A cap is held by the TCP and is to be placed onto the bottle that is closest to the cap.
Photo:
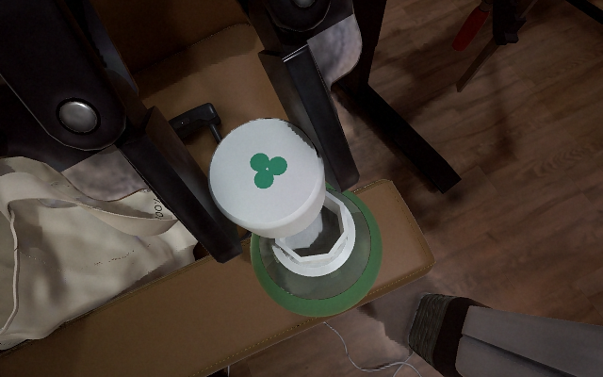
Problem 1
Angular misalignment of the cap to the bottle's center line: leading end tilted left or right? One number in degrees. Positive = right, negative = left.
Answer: 1

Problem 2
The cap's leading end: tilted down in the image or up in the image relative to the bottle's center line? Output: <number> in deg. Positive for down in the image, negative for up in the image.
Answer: -1

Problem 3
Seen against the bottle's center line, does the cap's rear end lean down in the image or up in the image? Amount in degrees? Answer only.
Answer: 1 deg down

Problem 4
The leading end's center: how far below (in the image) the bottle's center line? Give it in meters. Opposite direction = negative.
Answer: -0.0096

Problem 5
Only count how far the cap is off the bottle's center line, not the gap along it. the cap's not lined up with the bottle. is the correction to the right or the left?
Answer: to the right

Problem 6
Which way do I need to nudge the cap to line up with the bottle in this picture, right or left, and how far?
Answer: Right, 9.9 mm

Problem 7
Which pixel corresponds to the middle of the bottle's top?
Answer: (310, 222)

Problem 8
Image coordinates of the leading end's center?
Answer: (277, 189)

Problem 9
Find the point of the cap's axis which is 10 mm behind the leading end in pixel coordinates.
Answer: (270, 179)

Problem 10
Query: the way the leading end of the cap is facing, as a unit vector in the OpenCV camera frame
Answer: [0.10, 0.28, 0.95]

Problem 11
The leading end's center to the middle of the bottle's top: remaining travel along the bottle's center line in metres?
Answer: Hard to tell when looking along the axis: probably 0.0000 to 0.0090 m. A side view would settle it.

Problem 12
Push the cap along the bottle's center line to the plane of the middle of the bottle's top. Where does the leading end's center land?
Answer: (279, 193)

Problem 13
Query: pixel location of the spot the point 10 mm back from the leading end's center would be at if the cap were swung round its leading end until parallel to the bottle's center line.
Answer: (271, 179)
